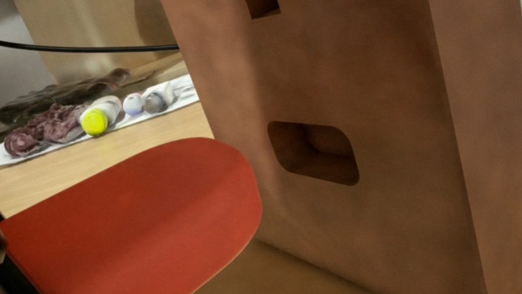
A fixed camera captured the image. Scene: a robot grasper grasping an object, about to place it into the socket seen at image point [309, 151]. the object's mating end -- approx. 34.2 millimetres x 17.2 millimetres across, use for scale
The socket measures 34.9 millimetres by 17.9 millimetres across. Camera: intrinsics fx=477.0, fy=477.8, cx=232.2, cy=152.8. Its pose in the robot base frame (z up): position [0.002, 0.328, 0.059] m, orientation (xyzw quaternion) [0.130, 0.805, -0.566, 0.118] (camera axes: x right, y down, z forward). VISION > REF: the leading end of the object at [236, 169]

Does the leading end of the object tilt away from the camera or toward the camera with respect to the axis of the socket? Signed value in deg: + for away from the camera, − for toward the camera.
-1

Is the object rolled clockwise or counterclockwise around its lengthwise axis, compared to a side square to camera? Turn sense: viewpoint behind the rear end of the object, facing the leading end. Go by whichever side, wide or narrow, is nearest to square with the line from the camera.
clockwise

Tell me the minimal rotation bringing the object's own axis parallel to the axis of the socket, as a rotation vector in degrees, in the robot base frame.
[0, 0, 1]

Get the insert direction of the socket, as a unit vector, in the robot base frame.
[-0.86, -0.50, 0.00]

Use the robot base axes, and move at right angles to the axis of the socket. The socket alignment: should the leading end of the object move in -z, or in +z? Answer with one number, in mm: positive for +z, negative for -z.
-13

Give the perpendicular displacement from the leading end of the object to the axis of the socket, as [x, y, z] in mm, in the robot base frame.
[6.2, -10.6, -12.5]

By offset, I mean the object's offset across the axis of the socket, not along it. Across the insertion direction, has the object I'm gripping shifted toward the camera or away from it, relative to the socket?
It has shifted toward the camera.

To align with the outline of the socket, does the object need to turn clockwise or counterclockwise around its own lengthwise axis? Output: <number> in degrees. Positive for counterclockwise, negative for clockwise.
11

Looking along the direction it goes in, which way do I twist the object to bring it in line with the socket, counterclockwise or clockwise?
Twist it 11° counterclockwise.

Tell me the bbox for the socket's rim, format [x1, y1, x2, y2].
[267, 121, 359, 185]

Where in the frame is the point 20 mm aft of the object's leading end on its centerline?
[163, 215]

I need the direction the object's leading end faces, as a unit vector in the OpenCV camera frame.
[0.78, -0.47, 0.42]

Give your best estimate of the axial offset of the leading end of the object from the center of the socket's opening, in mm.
30

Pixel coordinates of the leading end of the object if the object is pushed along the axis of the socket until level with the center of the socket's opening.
[327, 113]

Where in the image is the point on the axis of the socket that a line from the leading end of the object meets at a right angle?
[227, 205]
